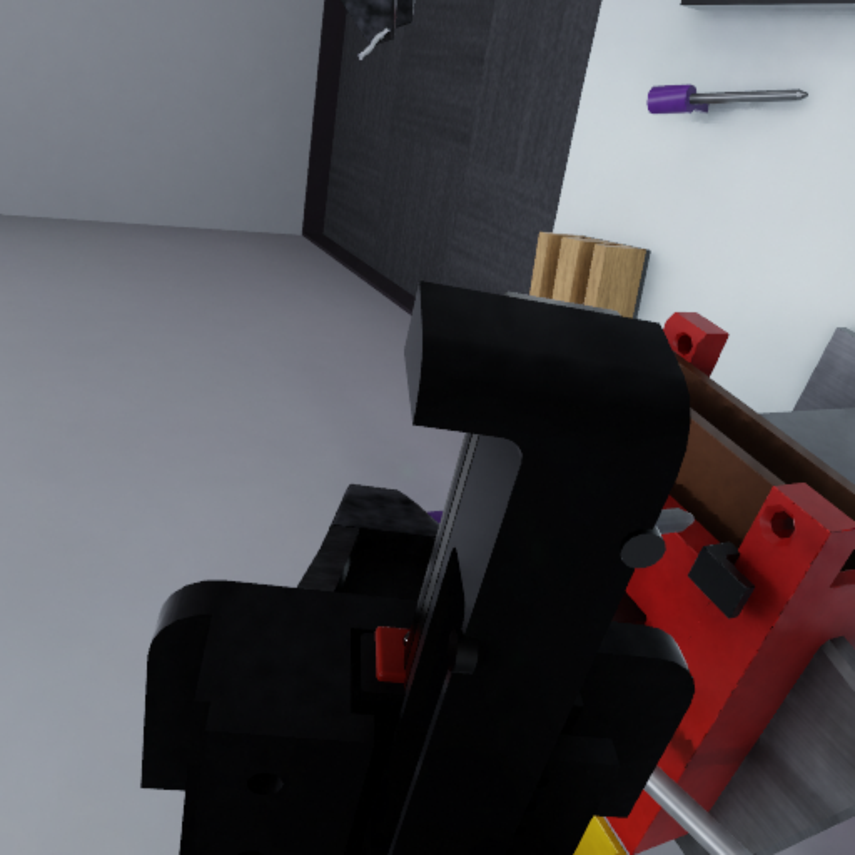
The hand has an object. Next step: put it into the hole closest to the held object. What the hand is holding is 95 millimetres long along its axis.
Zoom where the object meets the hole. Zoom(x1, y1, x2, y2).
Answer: zoom(610, 380, 830, 600)
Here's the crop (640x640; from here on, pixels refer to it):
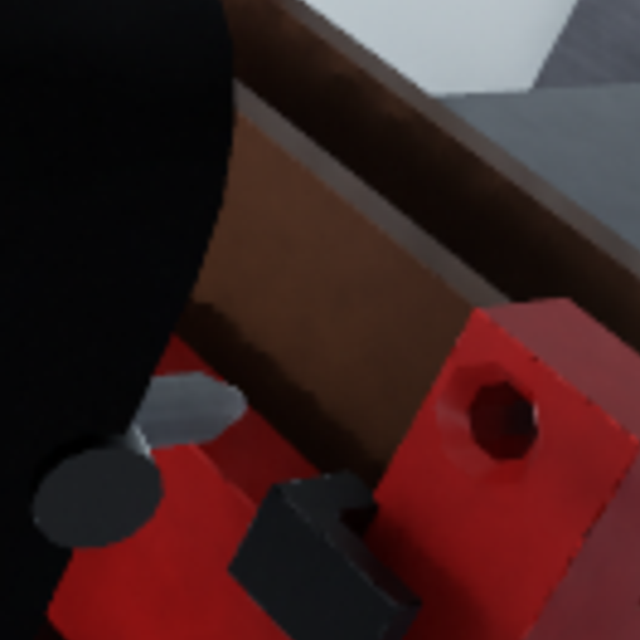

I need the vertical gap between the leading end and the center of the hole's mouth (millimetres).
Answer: 34 mm

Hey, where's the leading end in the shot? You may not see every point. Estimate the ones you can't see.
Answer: (238, 402)

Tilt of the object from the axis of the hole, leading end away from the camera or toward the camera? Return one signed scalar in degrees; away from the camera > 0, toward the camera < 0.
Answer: -1

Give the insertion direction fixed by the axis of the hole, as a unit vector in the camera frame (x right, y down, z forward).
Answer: [0.88, -0.05, 0.47]

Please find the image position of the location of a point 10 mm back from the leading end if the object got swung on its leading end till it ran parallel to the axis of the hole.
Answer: (153, 414)

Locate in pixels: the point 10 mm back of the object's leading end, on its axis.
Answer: (152, 413)

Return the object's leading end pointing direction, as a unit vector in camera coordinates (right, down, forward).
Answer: [0.89, -0.04, 0.45]

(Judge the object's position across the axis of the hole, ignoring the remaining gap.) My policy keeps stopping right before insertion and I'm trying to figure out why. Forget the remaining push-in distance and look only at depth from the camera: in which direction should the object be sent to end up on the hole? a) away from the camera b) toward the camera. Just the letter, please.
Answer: a

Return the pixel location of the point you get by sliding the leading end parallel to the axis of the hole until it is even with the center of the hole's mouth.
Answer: (496, 365)
